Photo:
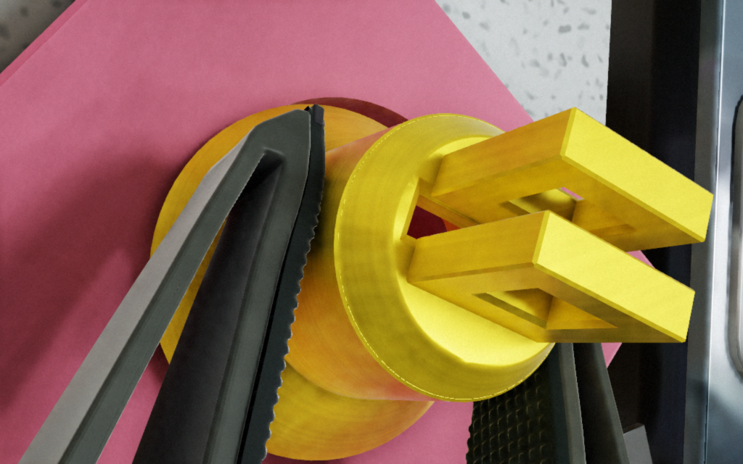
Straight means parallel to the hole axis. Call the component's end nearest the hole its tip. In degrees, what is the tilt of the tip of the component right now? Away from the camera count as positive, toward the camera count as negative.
+2°
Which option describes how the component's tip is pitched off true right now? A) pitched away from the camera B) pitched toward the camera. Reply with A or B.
A
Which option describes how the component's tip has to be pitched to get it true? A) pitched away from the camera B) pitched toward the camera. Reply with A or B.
B
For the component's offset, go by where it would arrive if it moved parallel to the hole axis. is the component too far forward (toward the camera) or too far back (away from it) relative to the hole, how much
too far forward, 5.0 mm
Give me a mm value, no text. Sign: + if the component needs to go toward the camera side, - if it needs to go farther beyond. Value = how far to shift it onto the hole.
-5.0
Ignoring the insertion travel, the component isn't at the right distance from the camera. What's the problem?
It's too close to the camera.
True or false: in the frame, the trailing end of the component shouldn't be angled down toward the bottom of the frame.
False
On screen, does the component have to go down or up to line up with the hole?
Up
